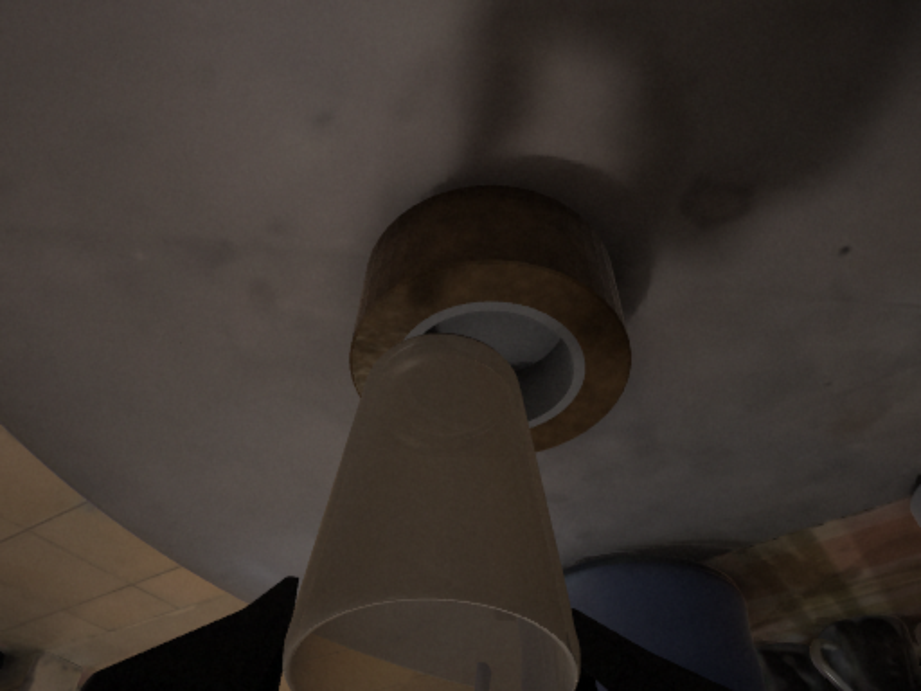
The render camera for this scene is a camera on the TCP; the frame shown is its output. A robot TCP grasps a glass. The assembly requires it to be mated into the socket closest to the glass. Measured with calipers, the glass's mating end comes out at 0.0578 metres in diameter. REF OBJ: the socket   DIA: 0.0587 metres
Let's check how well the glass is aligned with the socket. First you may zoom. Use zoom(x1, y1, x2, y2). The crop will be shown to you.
zoom(170, 141, 720, 691)
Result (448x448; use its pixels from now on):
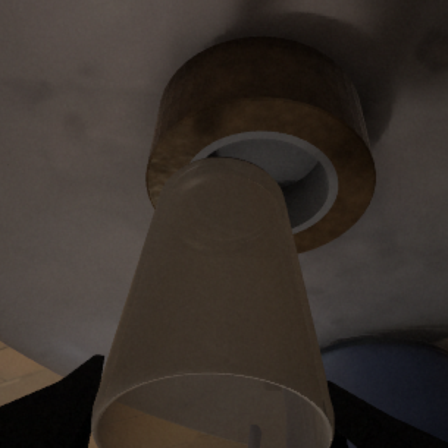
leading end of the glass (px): (222, 204)
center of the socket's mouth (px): (260, 190)
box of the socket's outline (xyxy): [191, 138, 328, 234]
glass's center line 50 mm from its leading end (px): (218, 296)
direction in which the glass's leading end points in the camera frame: [0.00, -0.60, 0.80]
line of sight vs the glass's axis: 41 deg
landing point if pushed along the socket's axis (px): (222, 196)
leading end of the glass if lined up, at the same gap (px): (260, 198)
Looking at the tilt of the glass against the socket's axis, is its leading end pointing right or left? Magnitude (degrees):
left, 1 deg
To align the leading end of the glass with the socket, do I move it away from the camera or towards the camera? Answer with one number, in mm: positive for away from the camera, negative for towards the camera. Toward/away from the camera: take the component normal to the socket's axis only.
-4
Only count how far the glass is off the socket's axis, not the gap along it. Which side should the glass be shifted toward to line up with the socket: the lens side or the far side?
the lens side
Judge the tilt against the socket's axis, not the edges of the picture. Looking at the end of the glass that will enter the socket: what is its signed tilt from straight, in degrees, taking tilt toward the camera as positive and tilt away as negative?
-7°
